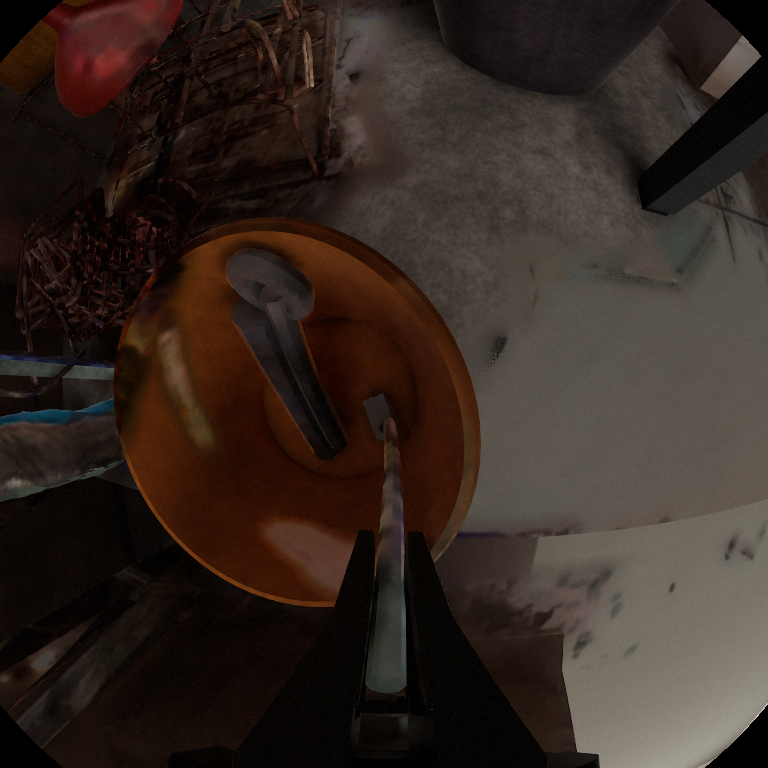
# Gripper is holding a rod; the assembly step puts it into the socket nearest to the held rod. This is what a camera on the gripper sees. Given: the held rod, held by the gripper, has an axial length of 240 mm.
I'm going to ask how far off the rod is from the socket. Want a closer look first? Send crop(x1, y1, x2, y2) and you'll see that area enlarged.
crop(340, 370, 440, 470)
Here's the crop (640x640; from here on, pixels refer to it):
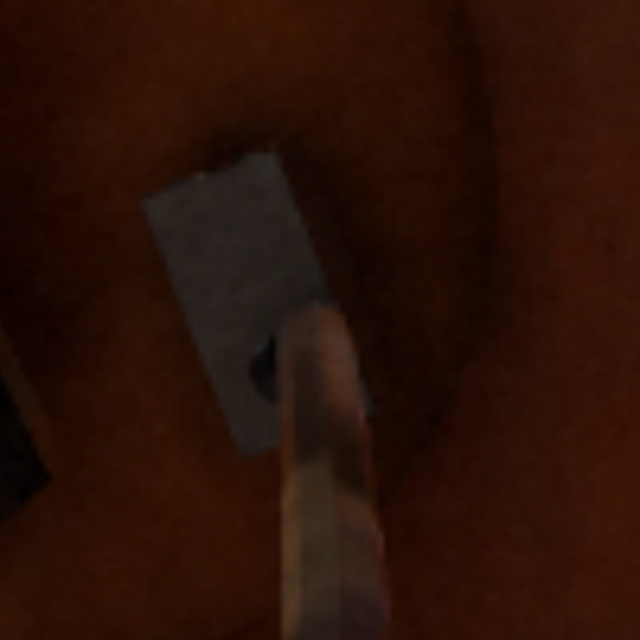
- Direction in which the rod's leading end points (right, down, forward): [0.02, -0.17, 0.98]

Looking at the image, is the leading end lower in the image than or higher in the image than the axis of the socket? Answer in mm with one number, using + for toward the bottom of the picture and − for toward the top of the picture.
-5.1
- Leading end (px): [315, 338]
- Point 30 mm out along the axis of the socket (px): [257, 411]
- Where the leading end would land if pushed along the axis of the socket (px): [318, 334]
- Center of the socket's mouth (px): [289, 370]

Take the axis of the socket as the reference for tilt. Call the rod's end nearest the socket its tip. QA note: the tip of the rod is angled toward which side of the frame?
Left
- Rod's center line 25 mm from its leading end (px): [314, 395]

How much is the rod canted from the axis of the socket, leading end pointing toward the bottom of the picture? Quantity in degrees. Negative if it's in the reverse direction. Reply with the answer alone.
-7

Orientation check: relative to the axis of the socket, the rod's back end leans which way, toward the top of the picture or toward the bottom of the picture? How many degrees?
7° down

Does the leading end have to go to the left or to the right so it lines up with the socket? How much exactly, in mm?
4.1 mm left

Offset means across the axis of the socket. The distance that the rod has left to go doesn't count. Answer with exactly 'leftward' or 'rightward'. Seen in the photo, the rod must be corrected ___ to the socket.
leftward
